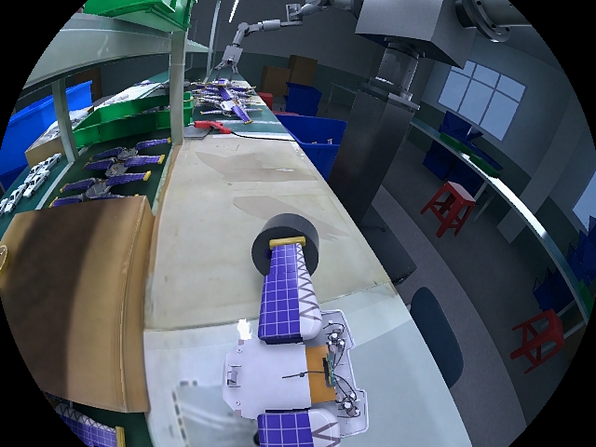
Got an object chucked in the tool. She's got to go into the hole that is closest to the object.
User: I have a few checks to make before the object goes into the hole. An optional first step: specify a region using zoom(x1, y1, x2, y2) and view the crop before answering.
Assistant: zoom(150, 180, 360, 390)
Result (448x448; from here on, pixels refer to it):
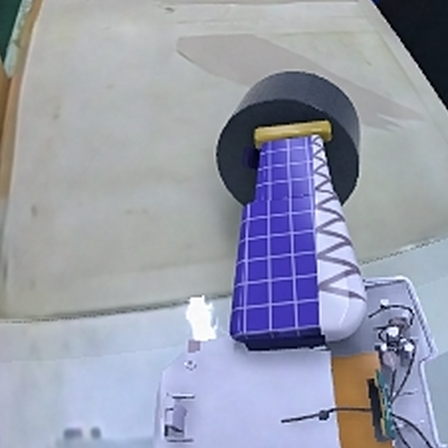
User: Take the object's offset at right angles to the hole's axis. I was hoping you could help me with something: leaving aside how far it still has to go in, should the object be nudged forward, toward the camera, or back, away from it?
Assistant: back
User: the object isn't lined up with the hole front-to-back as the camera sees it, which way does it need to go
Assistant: back, away from the camera
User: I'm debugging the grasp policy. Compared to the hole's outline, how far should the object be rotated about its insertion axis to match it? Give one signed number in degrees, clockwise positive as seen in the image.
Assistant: 15°
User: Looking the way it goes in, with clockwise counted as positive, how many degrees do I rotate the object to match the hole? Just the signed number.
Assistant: +15
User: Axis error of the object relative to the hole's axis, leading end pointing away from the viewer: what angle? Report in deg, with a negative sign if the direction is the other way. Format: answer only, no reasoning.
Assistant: -11
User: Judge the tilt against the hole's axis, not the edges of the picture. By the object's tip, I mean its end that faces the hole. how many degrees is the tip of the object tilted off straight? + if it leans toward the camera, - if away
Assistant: +11°
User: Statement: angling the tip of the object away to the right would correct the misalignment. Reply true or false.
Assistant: true
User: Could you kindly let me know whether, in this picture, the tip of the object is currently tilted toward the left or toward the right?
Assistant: The tip is tilted toward the left.
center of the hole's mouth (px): (286, 166)
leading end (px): (292, 128)
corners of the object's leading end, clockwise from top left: (254, 127), (329, 118), (330, 130), (256, 138)
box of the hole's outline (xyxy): [246, 147, 326, 184]
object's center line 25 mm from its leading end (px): (294, 161)
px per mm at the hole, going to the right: 1.7
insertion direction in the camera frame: [0.10, -0.36, 0.93]
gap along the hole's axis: 7.4 mm
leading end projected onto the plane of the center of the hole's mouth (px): (294, 122)
